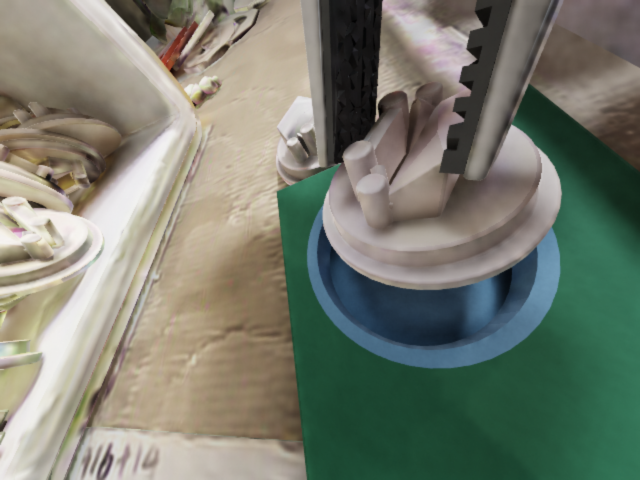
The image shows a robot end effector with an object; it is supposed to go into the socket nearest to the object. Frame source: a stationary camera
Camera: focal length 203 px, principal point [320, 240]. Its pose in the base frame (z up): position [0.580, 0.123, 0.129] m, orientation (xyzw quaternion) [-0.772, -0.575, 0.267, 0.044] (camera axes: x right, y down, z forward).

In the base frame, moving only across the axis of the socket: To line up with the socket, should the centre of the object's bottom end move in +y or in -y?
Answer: -y
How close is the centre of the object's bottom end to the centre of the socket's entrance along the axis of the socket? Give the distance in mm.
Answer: 10 mm
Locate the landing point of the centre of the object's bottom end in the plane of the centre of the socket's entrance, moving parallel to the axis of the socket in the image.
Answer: [414, 211]
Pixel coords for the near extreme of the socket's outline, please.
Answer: [401, 346]
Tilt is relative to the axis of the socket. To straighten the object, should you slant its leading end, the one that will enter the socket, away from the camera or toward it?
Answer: away
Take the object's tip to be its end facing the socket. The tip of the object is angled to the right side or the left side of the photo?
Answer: It is angled to the right side.
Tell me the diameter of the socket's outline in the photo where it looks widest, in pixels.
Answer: 221 px
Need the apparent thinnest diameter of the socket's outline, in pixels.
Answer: 187 px
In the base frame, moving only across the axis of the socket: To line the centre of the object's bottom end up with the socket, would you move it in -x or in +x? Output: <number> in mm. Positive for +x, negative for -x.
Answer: 11
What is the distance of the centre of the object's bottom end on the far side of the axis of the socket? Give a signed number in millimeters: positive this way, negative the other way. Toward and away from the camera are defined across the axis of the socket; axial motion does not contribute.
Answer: 13
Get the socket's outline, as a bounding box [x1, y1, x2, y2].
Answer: [317, 162, 537, 350]
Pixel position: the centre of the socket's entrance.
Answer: [406, 240]
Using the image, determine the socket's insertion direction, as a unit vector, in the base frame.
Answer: [0.00, 0.00, -1.00]
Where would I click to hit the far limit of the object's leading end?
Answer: [418, 137]
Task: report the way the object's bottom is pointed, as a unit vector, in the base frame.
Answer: [0.18, 0.01, -0.98]
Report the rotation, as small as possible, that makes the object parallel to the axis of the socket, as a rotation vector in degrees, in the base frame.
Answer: [-1, 10, 0]
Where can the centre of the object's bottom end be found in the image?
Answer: [415, 197]
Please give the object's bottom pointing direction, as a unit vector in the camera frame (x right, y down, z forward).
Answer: [0.40, 0.52, 0.75]
